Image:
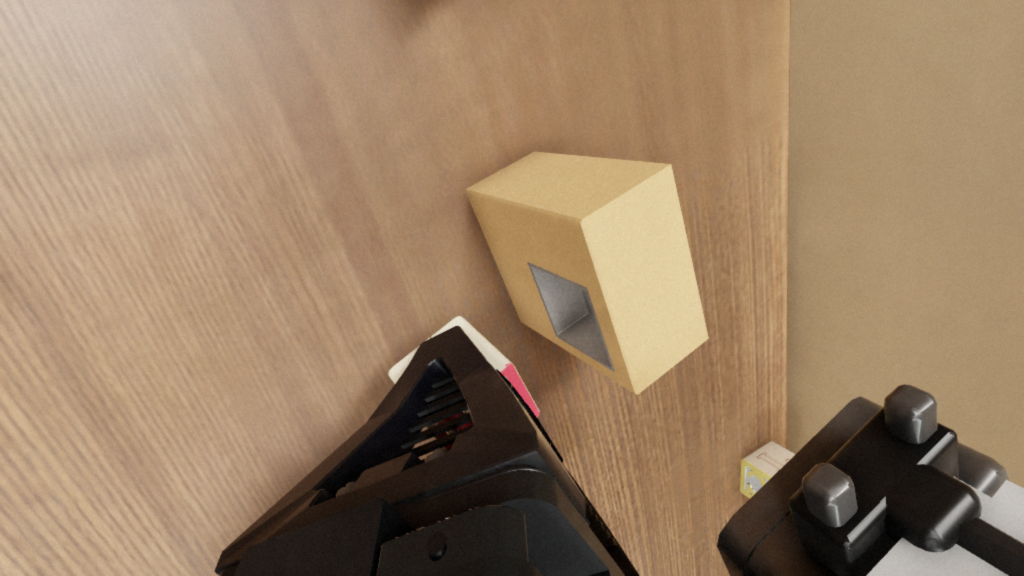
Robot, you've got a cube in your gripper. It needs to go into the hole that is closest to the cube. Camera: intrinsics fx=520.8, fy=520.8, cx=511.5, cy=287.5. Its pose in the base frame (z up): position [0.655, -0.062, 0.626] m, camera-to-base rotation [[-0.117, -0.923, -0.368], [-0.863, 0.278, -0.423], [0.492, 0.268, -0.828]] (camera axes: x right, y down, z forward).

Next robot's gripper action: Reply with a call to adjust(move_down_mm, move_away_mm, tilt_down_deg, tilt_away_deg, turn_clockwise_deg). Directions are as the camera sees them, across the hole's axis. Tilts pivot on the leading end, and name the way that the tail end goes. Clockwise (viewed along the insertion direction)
adjust(-0.2, 0.1, -5, -5, -12)
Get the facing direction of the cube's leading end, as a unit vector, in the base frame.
[0.38, -0.92, 0.01]
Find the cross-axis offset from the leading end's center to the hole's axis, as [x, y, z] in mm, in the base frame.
[0.1, 0.0, -0.2]
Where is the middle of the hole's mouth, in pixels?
[569, 315]
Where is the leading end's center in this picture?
[500, 363]
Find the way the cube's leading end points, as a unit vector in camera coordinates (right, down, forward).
[0.76, -0.61, 0.24]
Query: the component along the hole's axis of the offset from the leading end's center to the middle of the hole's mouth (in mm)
29.5 mm
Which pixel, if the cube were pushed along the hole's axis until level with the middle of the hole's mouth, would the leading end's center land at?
[570, 315]
